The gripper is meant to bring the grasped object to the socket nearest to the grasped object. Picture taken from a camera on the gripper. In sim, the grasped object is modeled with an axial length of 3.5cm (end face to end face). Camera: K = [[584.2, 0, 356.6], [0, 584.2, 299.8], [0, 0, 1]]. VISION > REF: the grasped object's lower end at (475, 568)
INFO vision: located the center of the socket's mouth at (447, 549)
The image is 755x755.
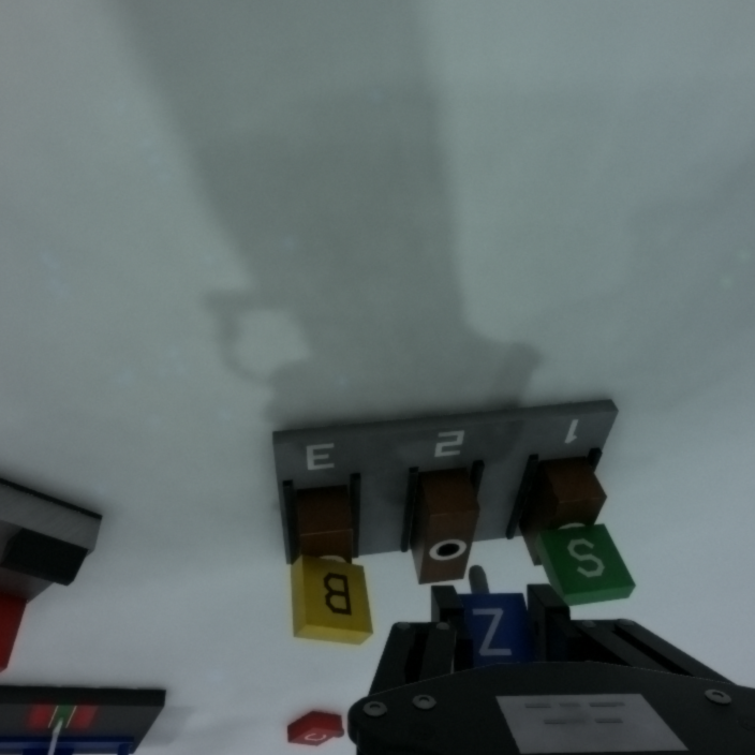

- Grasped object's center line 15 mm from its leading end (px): (484, 612)
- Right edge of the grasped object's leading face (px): (483, 566)
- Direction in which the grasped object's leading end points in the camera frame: [-0.02, -0.59, 0.81]
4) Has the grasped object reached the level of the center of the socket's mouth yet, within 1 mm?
No
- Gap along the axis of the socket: 12.6 mm
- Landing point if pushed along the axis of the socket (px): (465, 534)
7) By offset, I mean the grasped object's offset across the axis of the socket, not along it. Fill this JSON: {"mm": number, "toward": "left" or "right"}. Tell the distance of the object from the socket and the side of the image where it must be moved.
{"mm": 7.7, "toward": "left"}
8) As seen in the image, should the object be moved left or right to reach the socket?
Left
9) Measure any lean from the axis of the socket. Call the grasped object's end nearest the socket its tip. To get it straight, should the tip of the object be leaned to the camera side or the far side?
Lean it 3° to the camera side.
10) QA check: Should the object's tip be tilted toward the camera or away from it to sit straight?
The tip should be tilted 3° toward the camera.
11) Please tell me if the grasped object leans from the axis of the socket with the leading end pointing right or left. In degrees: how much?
6° right
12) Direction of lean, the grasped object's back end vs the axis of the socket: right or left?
Left
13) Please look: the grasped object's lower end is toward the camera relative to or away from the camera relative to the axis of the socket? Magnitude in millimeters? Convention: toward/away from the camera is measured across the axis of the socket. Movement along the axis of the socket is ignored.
7.4 mm toward
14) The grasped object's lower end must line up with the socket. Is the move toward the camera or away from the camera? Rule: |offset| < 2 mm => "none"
Away
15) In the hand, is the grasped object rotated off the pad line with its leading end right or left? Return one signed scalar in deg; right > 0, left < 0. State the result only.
0
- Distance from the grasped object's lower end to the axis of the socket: 10.7 mm
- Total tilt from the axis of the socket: 7°
